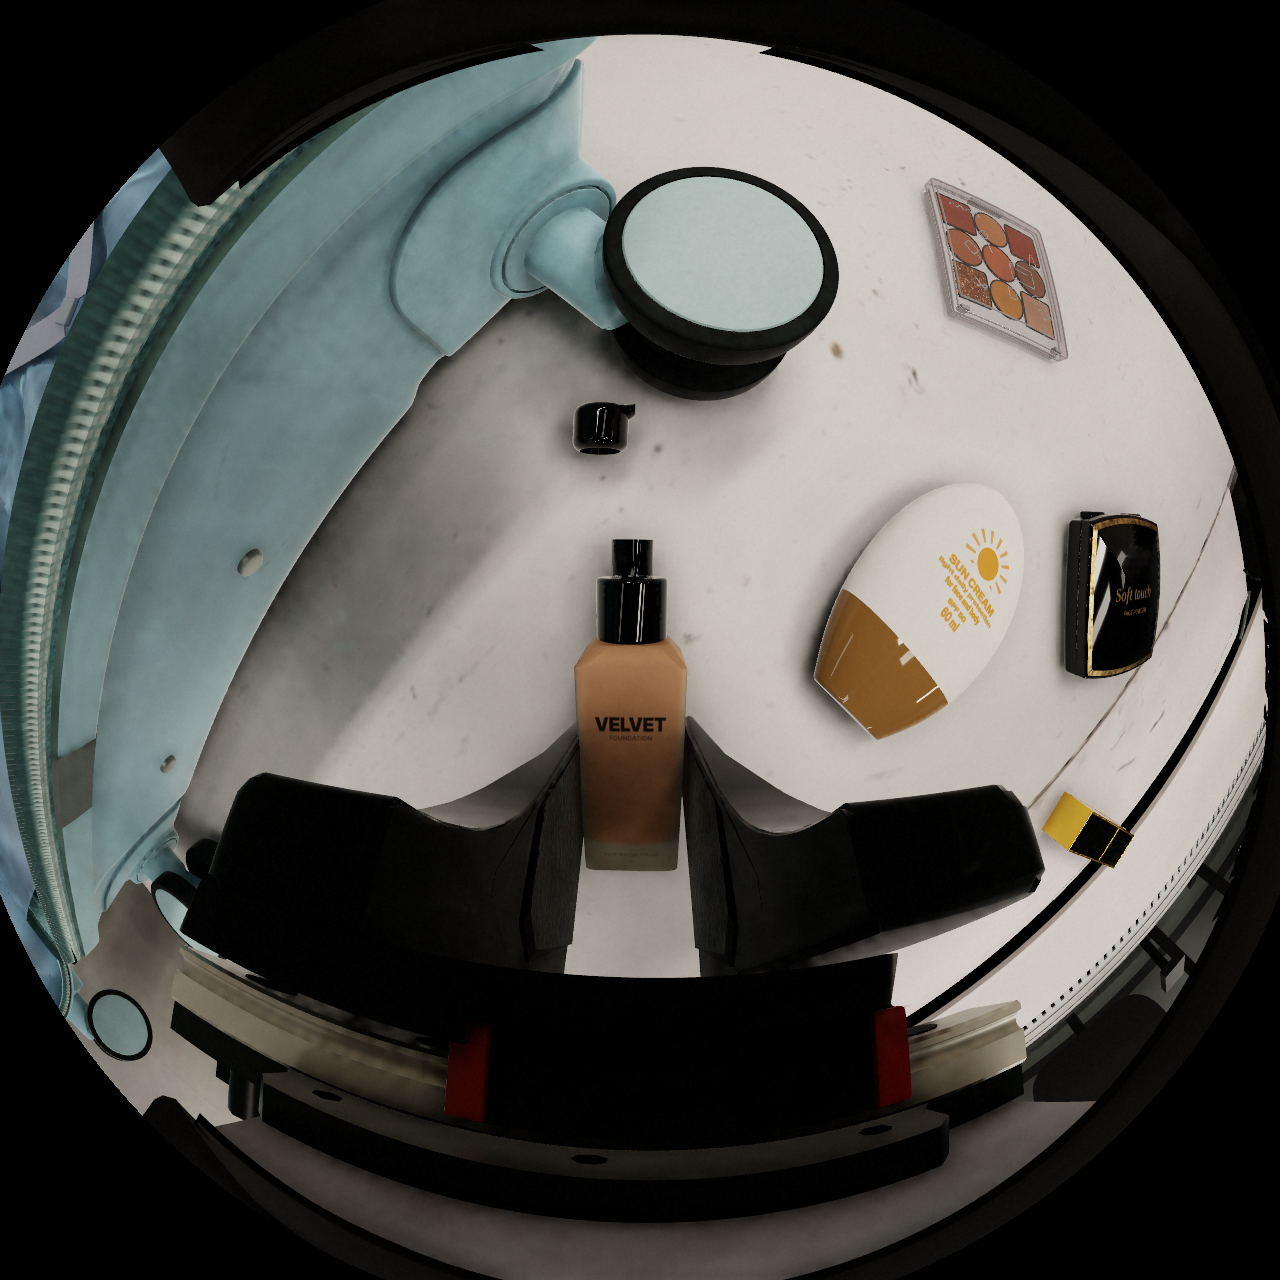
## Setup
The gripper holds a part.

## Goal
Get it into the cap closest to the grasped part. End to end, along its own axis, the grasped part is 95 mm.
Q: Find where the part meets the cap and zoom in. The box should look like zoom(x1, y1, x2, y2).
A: zoom(530, 360, 830, 660)
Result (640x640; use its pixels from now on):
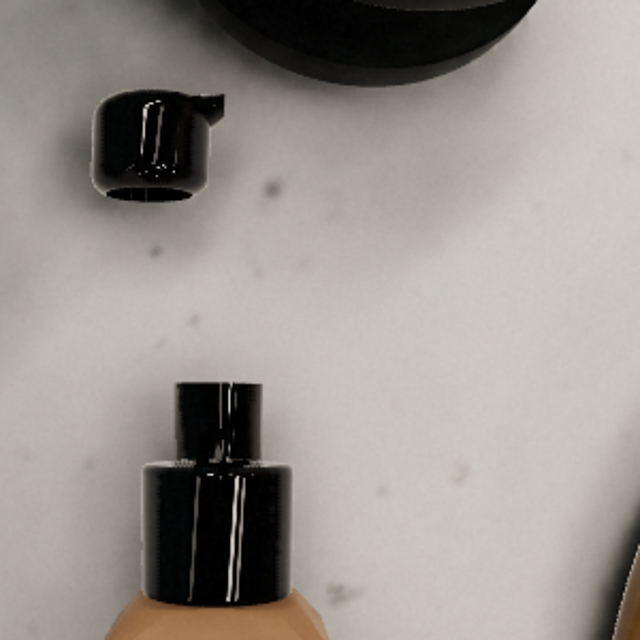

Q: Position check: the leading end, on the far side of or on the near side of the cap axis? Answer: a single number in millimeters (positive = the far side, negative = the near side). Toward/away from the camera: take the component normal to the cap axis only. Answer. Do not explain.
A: -2.1

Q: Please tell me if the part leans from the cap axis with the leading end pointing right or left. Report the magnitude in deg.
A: 1° left

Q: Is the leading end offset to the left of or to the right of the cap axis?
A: right

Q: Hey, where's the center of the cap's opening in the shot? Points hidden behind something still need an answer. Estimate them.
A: (149, 194)

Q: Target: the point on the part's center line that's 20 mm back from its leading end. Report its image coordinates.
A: (217, 541)

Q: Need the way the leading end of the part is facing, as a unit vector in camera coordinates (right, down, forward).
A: [0.00, -0.98, -0.19]

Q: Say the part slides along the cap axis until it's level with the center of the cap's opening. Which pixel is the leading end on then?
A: (223, 193)
